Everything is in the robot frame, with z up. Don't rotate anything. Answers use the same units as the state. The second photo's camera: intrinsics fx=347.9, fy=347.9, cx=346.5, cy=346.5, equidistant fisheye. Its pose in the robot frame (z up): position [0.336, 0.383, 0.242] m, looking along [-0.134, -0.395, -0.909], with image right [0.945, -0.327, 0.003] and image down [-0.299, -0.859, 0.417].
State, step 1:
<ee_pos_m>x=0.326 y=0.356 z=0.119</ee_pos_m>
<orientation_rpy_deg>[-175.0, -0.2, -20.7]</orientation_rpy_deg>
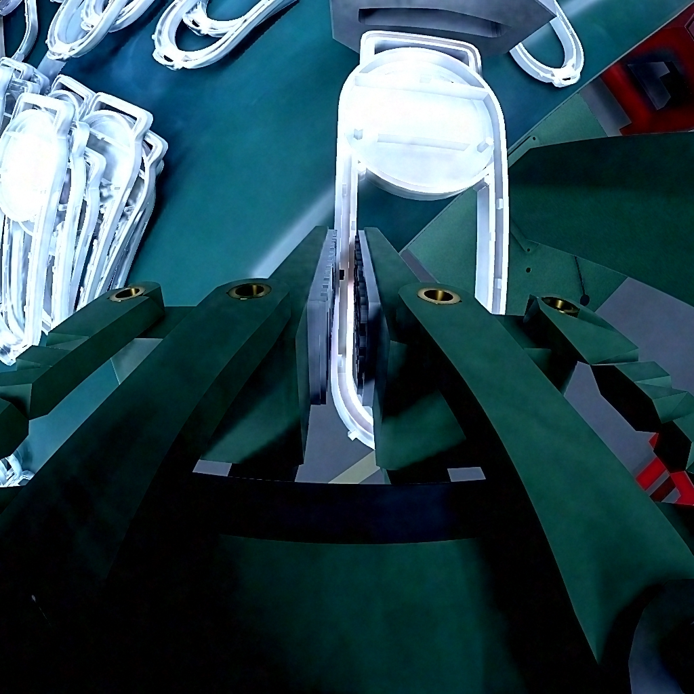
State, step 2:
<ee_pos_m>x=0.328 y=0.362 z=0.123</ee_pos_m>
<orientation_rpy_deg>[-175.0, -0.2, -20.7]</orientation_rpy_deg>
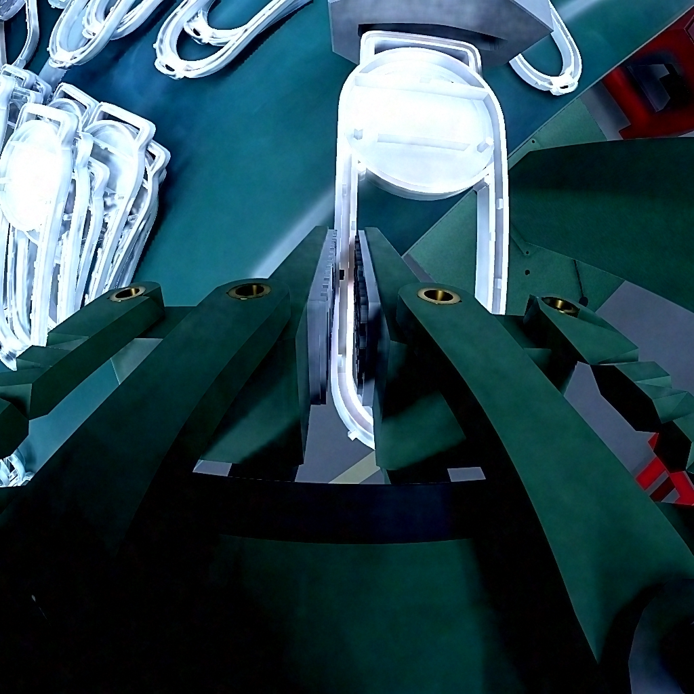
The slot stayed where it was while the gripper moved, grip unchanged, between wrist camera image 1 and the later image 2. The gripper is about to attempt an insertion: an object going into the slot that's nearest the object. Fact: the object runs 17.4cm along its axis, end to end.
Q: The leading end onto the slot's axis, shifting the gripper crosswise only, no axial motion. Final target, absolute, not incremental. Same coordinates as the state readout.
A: x=0.335 y=0.360 z=0.122
